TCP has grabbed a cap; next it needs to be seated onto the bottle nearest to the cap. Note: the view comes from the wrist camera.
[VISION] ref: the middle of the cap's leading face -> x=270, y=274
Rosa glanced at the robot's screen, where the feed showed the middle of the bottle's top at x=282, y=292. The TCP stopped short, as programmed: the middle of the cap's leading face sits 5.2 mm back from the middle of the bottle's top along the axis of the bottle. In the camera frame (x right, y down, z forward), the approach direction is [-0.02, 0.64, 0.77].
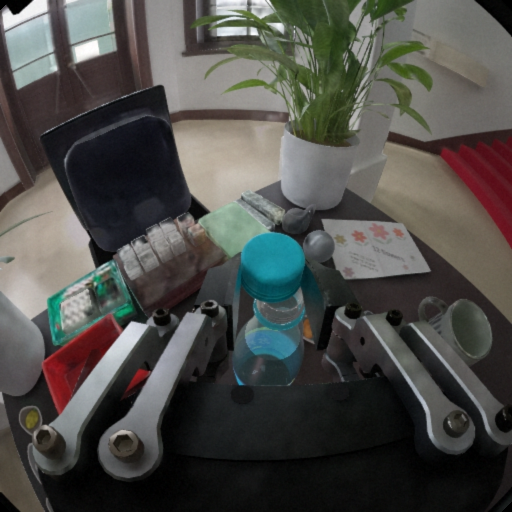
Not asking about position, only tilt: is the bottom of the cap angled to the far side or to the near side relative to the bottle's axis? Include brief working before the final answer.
Bottom at x=270, y=274
10 mm back along its center line: x=272, y=263
If it were straight, that would be at x=272, y=262
The difference has a component of 1.0 px to the near side
At about 1.64 px/mm, that's 1.0 / 1.64 = 0.6 mm
Its upper end leans asin(0.6 / 10) = 3° that way, so its bottom points to the far side
=> Far side

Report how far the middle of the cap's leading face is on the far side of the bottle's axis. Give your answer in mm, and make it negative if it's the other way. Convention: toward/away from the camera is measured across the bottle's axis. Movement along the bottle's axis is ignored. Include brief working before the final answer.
Bottom at x=270, y=274, bottle at x=282, y=292
Gap along the axis ≈ 5.2 mm
Pushed straight on, it lands at x=270, y=280
Its miss has a component of 9.5 px to the far side
Scale that way ≈ 1.6 px/mm
Offset = 9.5 / 1.6 = 5.9 mm
=> +5.9

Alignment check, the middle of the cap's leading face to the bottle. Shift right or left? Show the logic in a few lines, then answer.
Bottom at x=270, y=274, bottle at x=282, y=292
Gap along the axis ≈ 5.2 mm
Pushed straight on, it lands at x=270, y=280
Its miss has a component of 14.0 px left
Scale that way ≈ 1.91 px/mm
Offset = 14.0 / 1.91 = 7.3 mm
=> Right
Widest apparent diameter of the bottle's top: 46 px
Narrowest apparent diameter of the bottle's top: 39 px
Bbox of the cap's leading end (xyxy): [239, 249, 301, 303]
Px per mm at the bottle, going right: 1.9
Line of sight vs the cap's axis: 32°
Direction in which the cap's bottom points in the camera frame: [-0.02, 0.59, 0.81]
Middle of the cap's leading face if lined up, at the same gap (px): x=283, y=286
